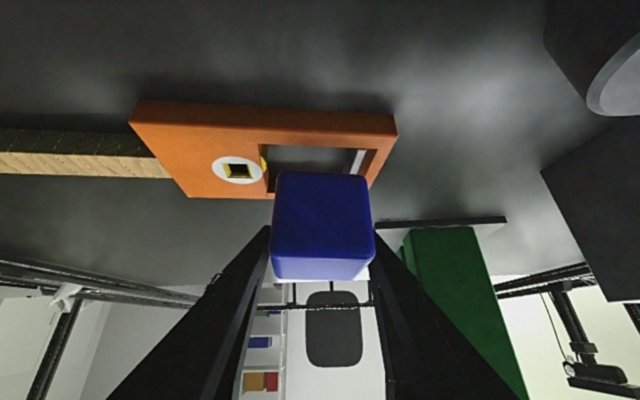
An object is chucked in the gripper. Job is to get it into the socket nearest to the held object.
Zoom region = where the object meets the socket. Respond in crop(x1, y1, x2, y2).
crop(210, 50, 480, 320)
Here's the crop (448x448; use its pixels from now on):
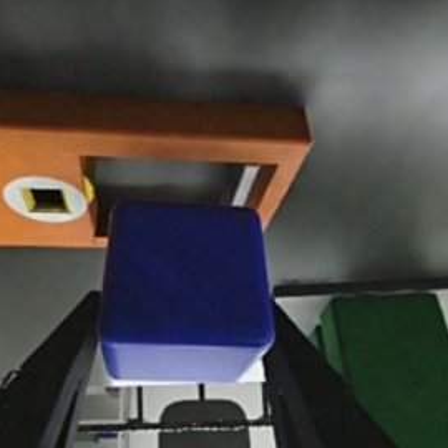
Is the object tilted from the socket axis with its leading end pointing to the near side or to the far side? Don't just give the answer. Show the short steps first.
If it were straight, the object would be seen about 61° from end-on
It's seen about 57° from end-on
Its tail end leans 61 - 57 = 4° to the near side, so its leading end points to the far side
Final answer: Far side
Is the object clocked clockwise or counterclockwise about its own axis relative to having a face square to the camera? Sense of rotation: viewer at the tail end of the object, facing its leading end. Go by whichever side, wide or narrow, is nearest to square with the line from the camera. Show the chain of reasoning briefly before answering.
Across its leading end, its midline runs from [118, 232] to [243, 239]
Square to the camera, that would run from [118, 236] to [244, 236]
So it's rolled about 6° clockwise
Final answer: Clockwise
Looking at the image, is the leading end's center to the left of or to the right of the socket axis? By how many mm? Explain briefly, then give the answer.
Leading end at [181, 236], socket at [173, 205]
Gap along the axis ≈ 11.4 mm
Pushed straight in, it lands at [180, 205]
Its miss has a component of 7.1 px right
Scale that way ≈ 3.09 px/mm
Offset = 7.1 / 3.09 = 2.3 mm
Final answer: Right, 2.3 mm
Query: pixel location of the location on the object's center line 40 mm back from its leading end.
[181, 365]
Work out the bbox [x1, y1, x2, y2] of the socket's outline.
[77, 156, 277, 240]
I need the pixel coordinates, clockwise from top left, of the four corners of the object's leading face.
[115, 193], [259, 202], [231, 268], [119, 262]
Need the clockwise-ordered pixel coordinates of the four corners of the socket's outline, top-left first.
[77, 156], [277, 165], [241, 240], [93, 236]
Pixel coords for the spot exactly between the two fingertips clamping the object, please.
[179, 297]
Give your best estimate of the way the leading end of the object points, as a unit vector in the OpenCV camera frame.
[0.00, -0.85, 0.52]
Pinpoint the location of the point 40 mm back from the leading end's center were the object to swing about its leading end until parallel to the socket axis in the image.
[185, 368]
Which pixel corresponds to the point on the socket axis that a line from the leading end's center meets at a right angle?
[174, 236]
